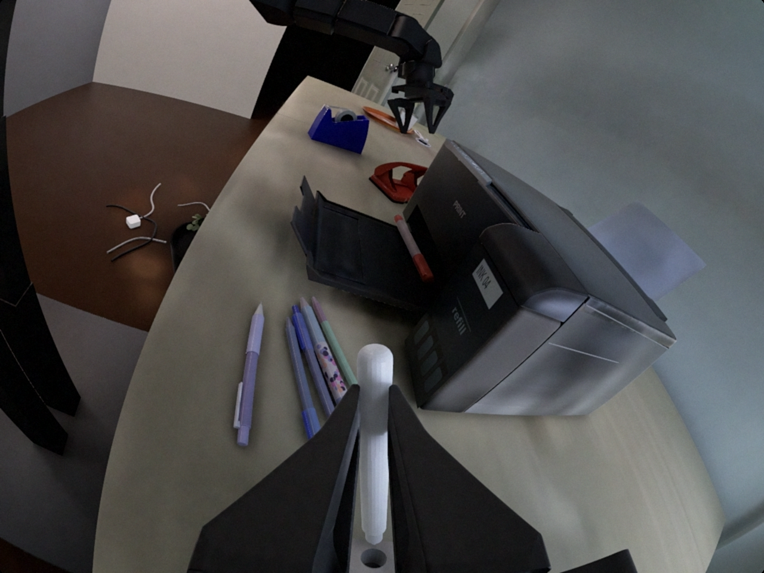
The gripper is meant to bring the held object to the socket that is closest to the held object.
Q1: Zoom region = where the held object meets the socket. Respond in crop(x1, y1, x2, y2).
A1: crop(310, 473, 410, 573)
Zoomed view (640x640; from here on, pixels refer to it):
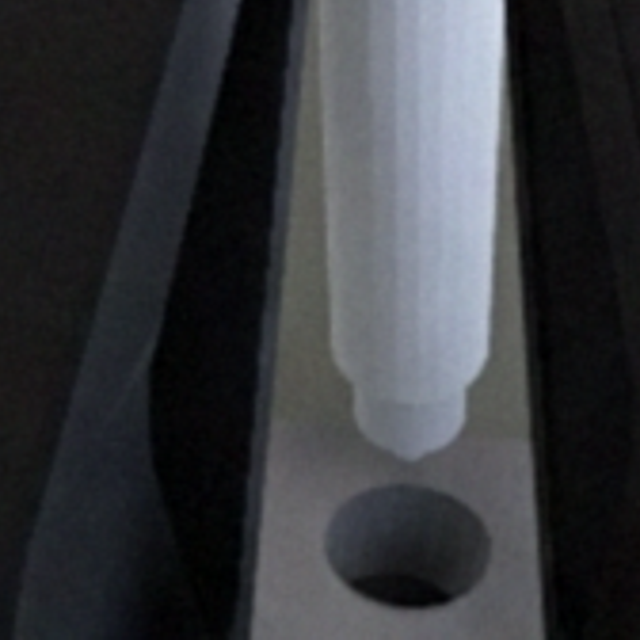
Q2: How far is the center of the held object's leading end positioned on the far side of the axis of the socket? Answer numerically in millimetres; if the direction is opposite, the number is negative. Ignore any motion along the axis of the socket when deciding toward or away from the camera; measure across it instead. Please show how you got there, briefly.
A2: Leading end at (409, 453), socket at (407, 545)
Gap along the axis ≈ 1.4 mm
Pushed straight in, it lands at (408, 462)
Its miss has a component of 82.1 px further from the camera
Scale that way ≈ 9.15 px/mm
Offset = 82.1 / 9.15 = 9.0 mm
Answer: 9.0
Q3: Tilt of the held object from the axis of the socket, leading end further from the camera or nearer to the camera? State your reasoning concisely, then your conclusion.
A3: Leading end at (409, 453)
50 mm back along its center line: (410, 93)
If it were straight, that would be at (476, 45)
The difference has a component of 51.9 px nearer to the camera
At about 9.54 px/mm, that's 51.9 / 9.54 = 5.4 mm
Its back end leans asin(5.4 / 50) = 6° that way, so its leading end points further from the camera
Answer: Further
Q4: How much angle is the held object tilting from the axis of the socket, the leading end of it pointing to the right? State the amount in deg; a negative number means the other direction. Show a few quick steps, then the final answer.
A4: Leading end at (409, 453)
50 mm back along its center line: (410, 93)
If it were straight, that would be at (476, 45)
The difference has a component of 56.2 px to the left
At about 14.82 px/mm, that's 56.2 / 14.82 = 3.8 mm
Its back end leans asin(3.8 / 50) = 4° that way, so its leading end points to the right
Answer: 4
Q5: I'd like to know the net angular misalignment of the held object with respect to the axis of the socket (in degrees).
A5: 8 degrees
